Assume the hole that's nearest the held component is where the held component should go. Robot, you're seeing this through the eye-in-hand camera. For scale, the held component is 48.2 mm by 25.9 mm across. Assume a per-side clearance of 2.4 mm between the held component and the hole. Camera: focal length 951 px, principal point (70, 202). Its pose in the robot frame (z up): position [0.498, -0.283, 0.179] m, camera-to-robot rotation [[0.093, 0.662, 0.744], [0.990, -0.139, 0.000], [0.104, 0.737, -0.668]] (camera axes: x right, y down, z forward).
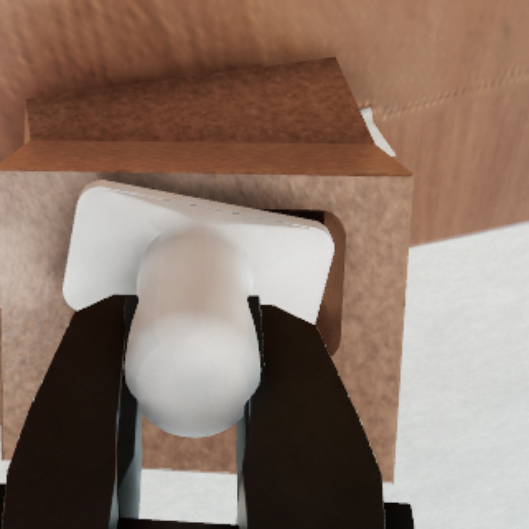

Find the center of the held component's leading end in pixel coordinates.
(195, 261)

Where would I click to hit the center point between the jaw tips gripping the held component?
(192, 327)

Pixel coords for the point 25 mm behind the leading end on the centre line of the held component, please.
(193, 312)

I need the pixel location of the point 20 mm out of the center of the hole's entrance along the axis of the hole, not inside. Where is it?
(204, 316)

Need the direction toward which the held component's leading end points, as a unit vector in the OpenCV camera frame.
[0.13, -0.28, 0.95]

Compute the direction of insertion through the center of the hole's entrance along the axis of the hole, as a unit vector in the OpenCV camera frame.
[0.13, -0.20, 0.97]

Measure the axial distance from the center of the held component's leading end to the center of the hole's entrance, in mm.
2.3 mm

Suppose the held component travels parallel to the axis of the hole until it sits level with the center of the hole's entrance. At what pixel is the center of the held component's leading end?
(195, 258)

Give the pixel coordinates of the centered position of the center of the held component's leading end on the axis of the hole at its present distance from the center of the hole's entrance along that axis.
(204, 287)

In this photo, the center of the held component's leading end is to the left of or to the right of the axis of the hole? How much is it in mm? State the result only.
left, 1.8 mm

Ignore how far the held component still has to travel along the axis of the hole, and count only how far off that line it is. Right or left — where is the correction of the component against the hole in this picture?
Right

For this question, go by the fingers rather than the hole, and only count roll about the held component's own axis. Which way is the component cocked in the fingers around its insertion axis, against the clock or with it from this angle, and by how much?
With the clock, 10°

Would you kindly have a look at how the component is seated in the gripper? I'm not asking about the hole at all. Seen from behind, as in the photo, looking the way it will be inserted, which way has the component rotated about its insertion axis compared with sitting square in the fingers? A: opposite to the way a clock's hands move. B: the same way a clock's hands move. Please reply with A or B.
B

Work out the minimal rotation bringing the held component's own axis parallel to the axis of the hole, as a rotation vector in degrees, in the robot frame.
[0, -5, -1]

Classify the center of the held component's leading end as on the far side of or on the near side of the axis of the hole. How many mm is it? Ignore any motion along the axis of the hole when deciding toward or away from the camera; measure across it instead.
near side, 5.2 mm

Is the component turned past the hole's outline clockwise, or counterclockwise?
clockwise

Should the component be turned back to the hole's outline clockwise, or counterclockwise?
counterclockwise

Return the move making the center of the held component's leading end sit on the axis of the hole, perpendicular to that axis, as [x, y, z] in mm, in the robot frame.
[4.1, 1.2, 3.4]

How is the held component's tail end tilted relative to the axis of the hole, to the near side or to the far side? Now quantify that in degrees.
far side, 5 deg

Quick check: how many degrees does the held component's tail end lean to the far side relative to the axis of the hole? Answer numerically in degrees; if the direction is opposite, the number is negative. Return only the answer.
5
